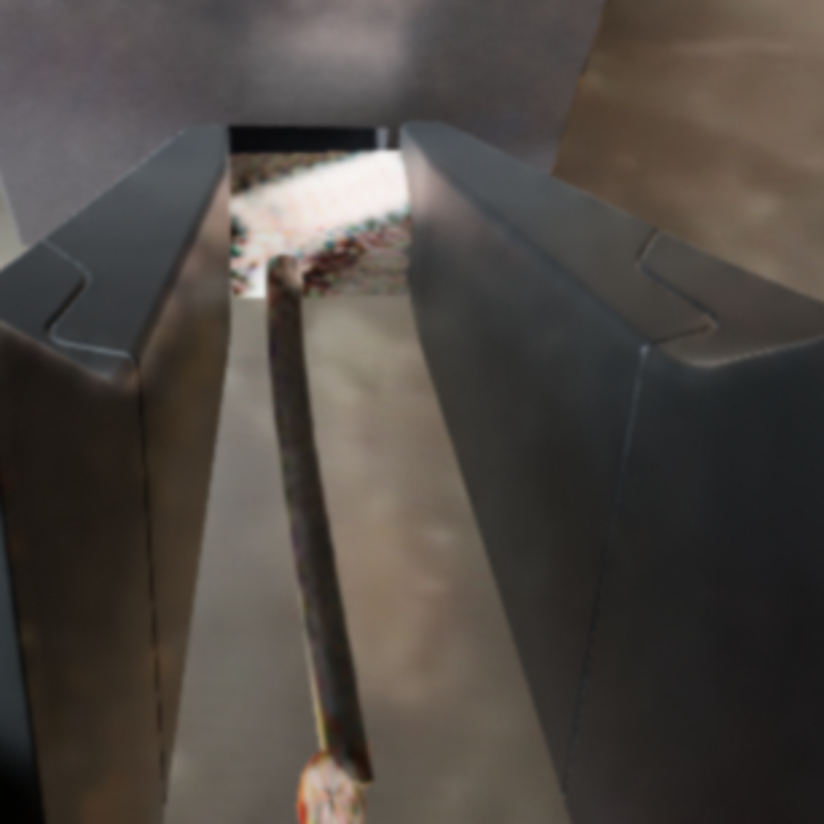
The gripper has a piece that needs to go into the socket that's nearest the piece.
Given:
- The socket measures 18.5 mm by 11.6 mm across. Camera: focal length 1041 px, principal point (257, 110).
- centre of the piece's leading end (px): (316, 186)
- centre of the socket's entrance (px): (303, 159)
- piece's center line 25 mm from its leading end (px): (321, 401)
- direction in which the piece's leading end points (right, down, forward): [0.02, -0.70, 0.72]
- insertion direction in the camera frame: [0.03, -0.75, 0.66]
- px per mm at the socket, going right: 8.7
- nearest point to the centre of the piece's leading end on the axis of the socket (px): (302, 221)

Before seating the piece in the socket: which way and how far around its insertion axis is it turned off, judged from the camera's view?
counterclockwise 3°

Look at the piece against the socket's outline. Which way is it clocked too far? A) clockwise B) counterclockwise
B

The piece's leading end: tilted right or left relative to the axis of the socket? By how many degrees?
left, 1°

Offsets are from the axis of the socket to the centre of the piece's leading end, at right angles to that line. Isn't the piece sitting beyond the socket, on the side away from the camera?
No

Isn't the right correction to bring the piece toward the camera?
No

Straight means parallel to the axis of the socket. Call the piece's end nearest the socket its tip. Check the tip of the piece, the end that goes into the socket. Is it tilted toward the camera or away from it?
Away from it
